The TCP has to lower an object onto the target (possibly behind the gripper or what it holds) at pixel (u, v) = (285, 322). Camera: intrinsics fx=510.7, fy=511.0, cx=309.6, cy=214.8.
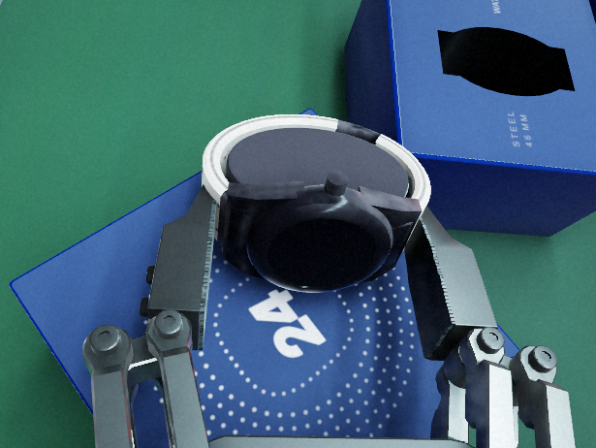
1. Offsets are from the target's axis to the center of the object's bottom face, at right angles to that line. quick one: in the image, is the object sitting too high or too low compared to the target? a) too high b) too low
a
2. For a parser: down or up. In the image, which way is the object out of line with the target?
up
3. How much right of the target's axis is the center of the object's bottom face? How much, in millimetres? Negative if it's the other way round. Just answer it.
+6
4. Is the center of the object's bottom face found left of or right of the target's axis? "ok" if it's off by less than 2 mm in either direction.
Right
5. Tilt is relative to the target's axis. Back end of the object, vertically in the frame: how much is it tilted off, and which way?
20°, up
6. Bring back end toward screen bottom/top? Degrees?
Toward screen bottom, 20°
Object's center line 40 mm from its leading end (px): (332, 200)
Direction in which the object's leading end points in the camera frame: [-0.18, 0.68, 0.71]
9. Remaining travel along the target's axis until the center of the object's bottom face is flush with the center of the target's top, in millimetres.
Unclear when looking along the axis: roughly 3 to 21 mm. A side view would settle it.
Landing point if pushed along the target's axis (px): (302, 291)
